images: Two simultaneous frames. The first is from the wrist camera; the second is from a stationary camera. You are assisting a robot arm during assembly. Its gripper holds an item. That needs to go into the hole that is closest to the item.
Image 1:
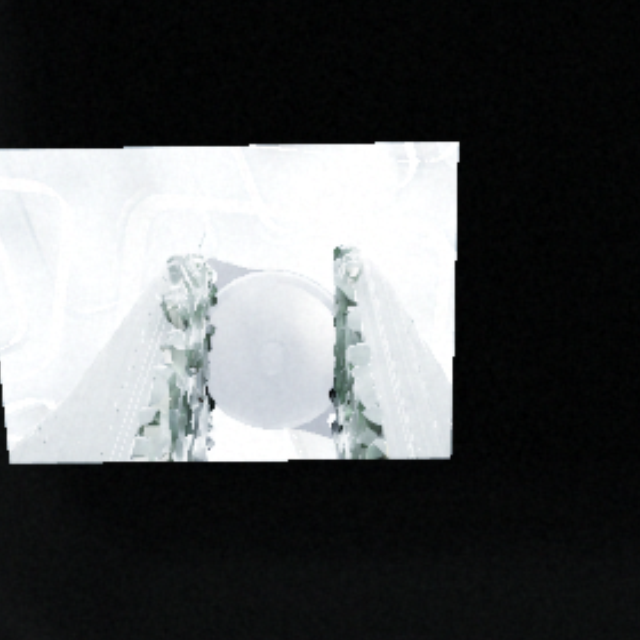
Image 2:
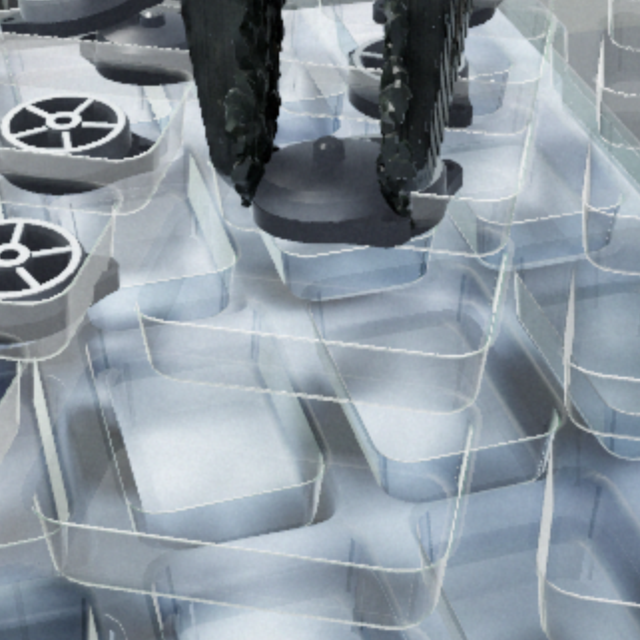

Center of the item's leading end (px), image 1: (272, 345)
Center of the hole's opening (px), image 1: (279, 308)
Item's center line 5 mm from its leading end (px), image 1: (272, 352)
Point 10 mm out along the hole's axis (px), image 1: (273, 308)
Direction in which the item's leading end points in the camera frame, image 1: [0.00, -0.09, 1.00]
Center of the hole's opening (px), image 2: (325, 269)
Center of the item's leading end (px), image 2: (332, 209)
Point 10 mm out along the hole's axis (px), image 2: (325, 198)
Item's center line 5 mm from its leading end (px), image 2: (329, 171)
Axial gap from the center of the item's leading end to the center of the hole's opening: 5.7 mm
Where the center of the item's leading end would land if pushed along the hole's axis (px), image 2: (332, 249)
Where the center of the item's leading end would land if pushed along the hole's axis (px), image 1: (276, 343)
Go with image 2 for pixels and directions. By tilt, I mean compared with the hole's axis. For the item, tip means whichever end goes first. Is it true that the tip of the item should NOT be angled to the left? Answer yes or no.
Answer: no
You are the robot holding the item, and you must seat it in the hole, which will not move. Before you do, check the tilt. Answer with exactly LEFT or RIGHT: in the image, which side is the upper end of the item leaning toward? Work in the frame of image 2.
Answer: LEFT
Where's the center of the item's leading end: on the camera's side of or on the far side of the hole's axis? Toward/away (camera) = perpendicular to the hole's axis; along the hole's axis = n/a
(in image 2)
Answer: Far side
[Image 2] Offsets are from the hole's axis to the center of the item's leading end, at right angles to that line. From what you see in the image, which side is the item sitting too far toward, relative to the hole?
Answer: The right
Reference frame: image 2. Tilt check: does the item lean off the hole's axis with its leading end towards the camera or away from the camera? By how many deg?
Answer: Towards, 8.3°
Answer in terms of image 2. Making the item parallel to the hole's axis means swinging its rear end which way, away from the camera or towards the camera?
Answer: Towards
